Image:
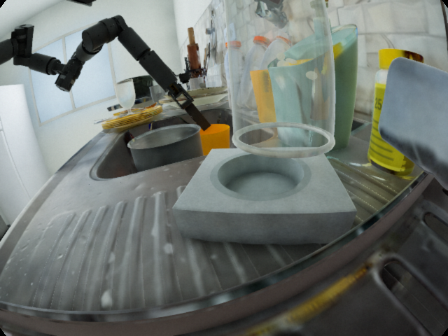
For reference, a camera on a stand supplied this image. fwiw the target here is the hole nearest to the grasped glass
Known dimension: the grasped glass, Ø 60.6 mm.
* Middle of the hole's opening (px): (260, 170)
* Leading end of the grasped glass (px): (283, 139)
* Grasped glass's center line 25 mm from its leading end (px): (283, 96)
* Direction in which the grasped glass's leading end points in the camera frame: [0.10, 0.90, 0.43]
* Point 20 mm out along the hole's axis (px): (259, 145)
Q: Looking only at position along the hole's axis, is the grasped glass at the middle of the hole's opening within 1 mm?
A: No
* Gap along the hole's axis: 31.3 mm
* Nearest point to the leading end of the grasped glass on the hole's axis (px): (258, 130)
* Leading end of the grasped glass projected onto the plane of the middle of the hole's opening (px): (282, 184)
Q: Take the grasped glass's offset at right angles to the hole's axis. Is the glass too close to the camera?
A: Yes.
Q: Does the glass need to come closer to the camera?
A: No.
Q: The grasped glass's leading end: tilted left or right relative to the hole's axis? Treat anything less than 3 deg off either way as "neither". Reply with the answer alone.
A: neither
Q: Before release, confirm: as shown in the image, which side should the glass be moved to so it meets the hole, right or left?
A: Left
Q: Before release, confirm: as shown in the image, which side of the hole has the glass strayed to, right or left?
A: Right
